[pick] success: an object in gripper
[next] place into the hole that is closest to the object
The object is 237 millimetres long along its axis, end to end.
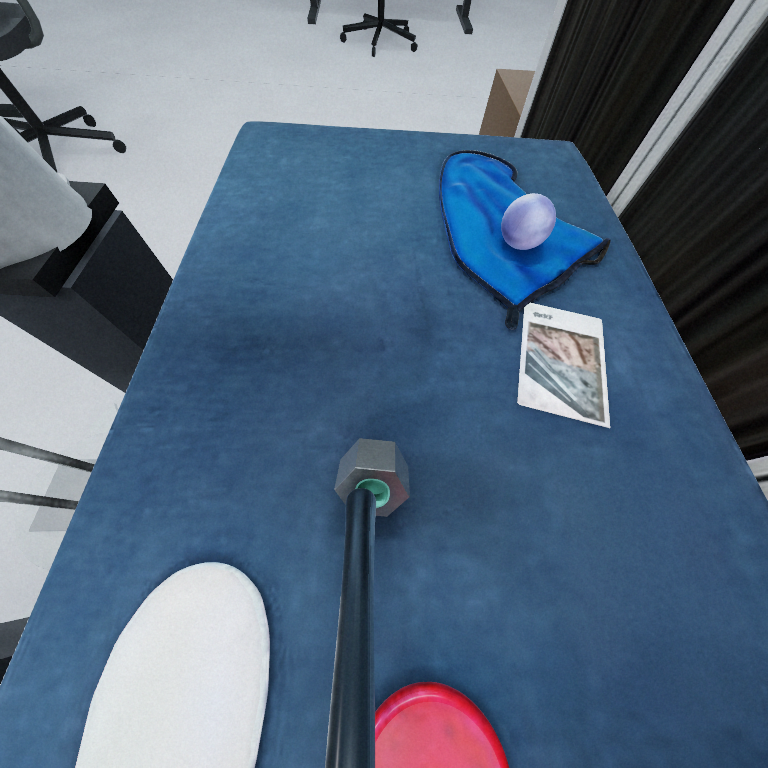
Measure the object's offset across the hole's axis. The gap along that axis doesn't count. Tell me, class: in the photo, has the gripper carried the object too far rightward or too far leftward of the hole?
It has carried it too far leftward.

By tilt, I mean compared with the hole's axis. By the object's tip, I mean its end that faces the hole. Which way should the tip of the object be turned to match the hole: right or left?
Right

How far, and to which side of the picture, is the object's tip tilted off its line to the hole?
3° to the left

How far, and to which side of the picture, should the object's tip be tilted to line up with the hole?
3° to the right

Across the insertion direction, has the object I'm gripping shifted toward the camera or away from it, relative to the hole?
It has shifted toward the camera.

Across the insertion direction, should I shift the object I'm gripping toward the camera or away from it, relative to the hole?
I should shift it away from the camera.
